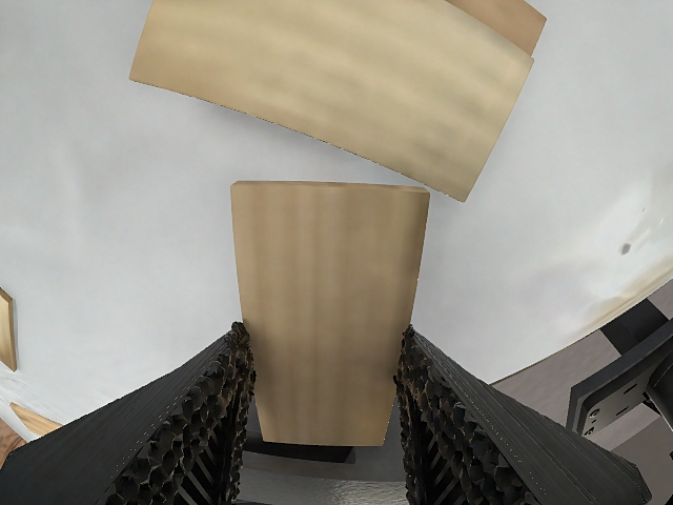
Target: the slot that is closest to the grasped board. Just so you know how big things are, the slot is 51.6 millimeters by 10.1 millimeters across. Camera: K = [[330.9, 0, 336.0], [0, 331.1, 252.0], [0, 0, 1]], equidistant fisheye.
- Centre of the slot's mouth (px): (295, 448)
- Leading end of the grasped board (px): (323, 440)
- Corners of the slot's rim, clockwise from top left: (235, 428), (354, 444), (356, 464), (231, 448)
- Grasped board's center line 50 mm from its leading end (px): (325, 347)
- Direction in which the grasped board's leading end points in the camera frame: [-0.04, 0.91, 0.40]
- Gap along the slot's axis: 9.4 mm
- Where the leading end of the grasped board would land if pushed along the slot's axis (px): (318, 450)
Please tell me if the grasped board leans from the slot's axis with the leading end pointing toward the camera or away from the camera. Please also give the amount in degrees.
Toward, 1°
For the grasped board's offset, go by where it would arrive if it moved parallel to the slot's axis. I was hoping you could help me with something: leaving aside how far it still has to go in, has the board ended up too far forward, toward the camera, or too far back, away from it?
back
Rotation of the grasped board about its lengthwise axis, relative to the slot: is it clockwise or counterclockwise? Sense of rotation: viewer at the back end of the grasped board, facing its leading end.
Clockwise
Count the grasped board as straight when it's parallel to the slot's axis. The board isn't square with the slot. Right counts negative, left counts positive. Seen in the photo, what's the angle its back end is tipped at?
12°
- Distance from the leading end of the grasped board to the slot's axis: 9.9 mm
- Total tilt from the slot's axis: 12°
